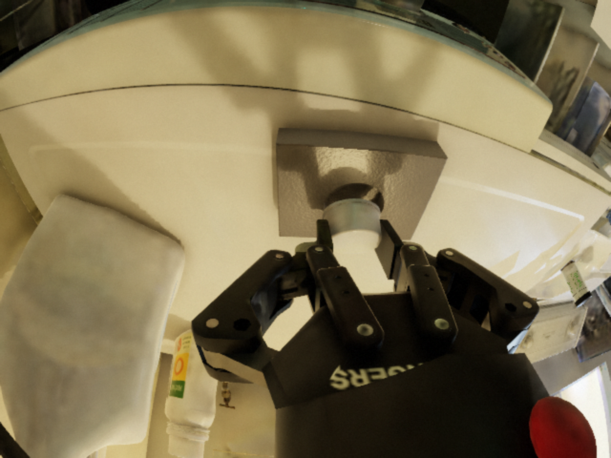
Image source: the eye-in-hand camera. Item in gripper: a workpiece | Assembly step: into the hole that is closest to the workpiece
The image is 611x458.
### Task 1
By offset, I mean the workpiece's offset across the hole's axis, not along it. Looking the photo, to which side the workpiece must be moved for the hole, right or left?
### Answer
Right

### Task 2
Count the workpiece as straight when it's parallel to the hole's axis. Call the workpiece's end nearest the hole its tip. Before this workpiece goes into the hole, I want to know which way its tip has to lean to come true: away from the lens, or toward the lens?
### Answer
Away from the lens

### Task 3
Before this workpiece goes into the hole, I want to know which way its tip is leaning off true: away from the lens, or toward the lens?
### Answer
Toward the lens

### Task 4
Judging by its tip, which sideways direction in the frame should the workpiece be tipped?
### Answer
Left

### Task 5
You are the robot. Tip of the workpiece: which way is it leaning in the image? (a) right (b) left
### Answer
a

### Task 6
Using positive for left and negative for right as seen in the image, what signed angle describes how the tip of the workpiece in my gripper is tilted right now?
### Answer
-2.8°
